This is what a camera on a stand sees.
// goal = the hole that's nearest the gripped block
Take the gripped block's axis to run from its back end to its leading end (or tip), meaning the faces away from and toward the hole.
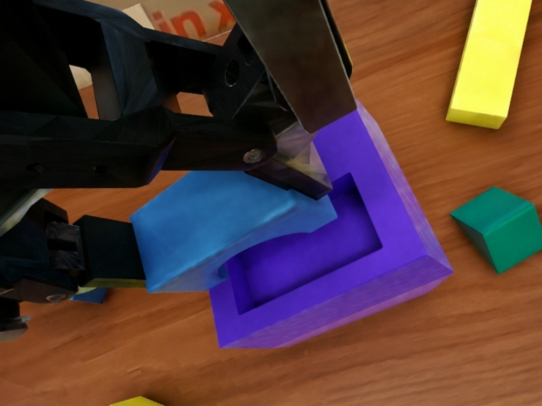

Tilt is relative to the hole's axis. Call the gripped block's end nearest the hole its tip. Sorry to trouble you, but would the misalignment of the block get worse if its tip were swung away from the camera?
Yes

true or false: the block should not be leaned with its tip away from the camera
true

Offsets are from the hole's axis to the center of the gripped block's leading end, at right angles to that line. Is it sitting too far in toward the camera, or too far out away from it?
Too far out away from it

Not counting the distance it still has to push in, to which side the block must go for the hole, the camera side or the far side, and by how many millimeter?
To the camera side, 12 mm.

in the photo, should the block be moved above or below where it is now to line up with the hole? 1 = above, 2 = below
2

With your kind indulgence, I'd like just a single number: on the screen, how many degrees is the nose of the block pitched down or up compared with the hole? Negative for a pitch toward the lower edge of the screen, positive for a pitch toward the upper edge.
+6°
